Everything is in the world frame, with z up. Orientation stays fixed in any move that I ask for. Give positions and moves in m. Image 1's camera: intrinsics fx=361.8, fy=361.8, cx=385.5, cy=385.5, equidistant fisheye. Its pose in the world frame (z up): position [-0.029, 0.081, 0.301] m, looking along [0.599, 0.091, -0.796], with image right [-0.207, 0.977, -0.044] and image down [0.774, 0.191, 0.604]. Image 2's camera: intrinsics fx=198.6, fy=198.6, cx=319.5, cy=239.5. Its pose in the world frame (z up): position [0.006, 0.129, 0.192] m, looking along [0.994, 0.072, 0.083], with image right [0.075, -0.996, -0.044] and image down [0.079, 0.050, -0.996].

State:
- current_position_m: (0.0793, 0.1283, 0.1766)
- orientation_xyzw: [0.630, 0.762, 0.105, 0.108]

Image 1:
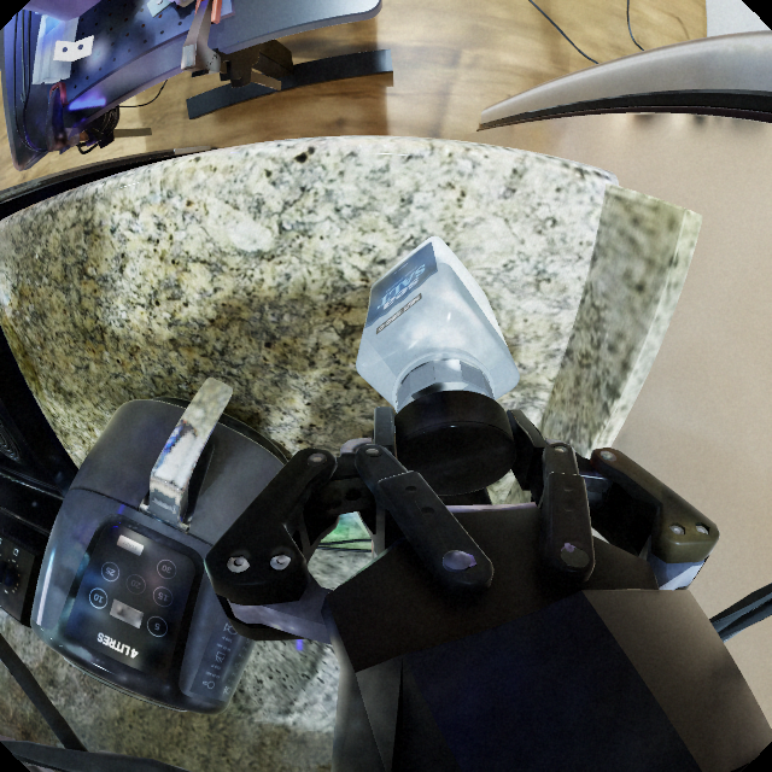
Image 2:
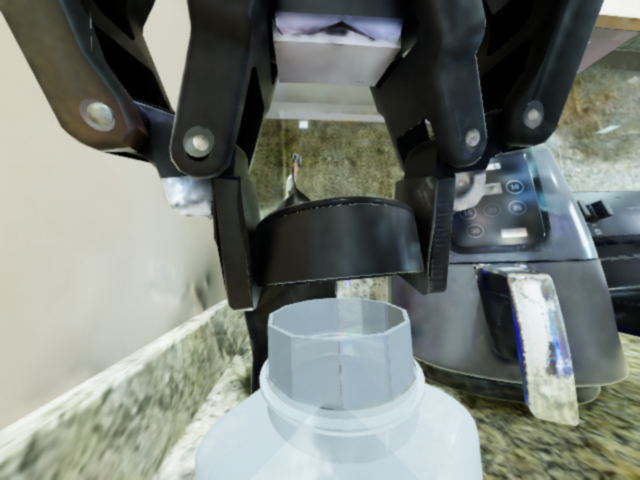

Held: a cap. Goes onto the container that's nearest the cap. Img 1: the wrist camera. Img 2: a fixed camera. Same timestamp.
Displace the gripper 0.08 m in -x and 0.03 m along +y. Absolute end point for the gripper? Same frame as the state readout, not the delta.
(-0.0007, 0.1583, 0.1766)

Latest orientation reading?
[0.630, 0.762, 0.105, 0.108]

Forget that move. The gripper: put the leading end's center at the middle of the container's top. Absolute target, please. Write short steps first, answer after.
Now at (0.0793, 0.1283, 0.1766)
Move by (0.0037, 0.0011, -0.0119)
x: 0.0793 + 0.0037 = 0.0830
y: 0.1283 + 0.0011 = 0.1294
z: 0.1766 - 0.0119 = 0.1647
Answer: (0.0830, 0.1294, 0.1647)
